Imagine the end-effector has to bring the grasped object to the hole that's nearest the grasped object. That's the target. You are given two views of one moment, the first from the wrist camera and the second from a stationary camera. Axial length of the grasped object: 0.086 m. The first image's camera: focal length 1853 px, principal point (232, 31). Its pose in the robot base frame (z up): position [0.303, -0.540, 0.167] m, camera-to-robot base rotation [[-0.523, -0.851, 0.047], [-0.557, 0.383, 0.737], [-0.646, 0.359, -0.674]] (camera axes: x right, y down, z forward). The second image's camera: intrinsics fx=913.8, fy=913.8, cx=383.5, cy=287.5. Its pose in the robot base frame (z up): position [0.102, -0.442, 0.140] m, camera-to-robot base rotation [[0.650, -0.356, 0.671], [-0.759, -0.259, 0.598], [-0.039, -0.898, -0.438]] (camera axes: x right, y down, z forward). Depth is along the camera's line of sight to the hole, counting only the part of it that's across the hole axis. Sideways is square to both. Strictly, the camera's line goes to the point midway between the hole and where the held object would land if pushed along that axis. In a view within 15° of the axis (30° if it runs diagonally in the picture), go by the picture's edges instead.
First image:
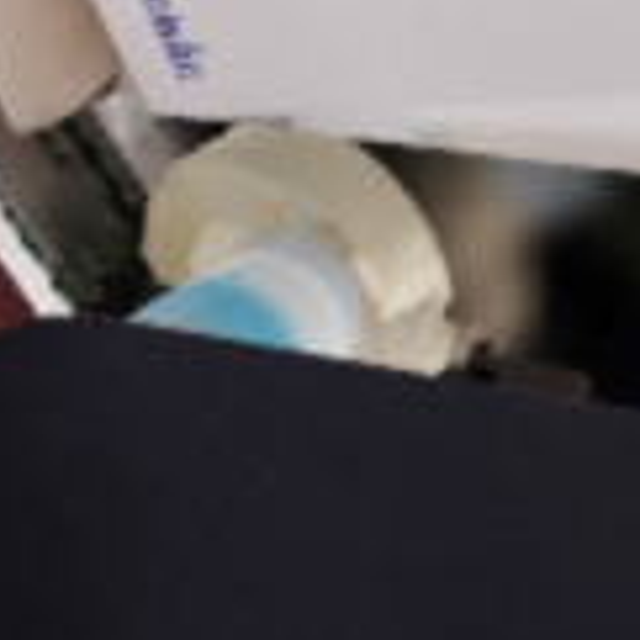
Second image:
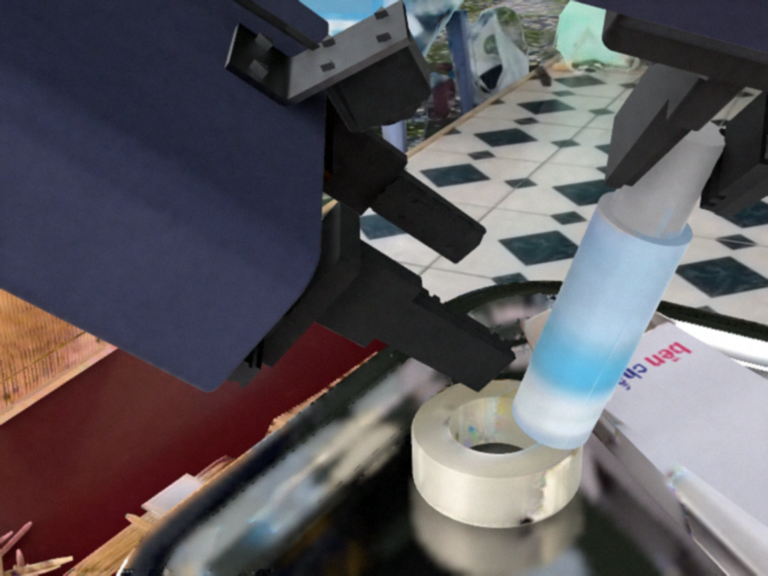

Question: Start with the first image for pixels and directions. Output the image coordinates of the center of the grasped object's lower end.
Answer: (290, 309)
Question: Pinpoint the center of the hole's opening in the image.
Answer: (259, 306)
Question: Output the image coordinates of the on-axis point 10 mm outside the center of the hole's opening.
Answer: (215, 338)
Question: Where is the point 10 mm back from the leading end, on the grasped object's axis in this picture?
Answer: (257, 333)
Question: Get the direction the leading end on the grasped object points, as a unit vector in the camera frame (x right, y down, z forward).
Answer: [0.46, -0.18, 0.87]
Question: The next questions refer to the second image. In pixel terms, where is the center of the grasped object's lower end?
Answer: (550, 419)
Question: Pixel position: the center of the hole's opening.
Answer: (496, 424)
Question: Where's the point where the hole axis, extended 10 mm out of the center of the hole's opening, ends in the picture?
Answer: (497, 393)
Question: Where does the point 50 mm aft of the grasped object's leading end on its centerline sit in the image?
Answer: (623, 264)
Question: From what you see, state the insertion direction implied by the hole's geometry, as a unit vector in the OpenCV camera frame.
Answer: [0.04, 0.90, 0.44]
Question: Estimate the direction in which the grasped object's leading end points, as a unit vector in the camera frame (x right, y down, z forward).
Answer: [-0.23, 0.79, 0.57]
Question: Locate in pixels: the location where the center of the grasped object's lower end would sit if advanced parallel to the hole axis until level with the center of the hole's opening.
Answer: (549, 449)
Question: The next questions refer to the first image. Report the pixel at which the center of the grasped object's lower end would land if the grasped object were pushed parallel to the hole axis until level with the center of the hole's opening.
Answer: (332, 278)
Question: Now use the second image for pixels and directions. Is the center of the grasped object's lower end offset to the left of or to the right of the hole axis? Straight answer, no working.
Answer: Right
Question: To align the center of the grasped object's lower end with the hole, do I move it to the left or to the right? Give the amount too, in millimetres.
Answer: Left, 14.3 mm
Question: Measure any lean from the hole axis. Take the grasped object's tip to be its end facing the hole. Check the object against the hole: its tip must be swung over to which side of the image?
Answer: Right
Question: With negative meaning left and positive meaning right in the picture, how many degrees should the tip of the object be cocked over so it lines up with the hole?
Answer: 17°
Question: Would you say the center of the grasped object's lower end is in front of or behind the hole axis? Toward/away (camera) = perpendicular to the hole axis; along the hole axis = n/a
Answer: In front
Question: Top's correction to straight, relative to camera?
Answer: 7° away from the camera.
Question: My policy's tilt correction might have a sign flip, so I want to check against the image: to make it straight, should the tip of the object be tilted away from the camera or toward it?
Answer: The tip should be tilted toward the camera.
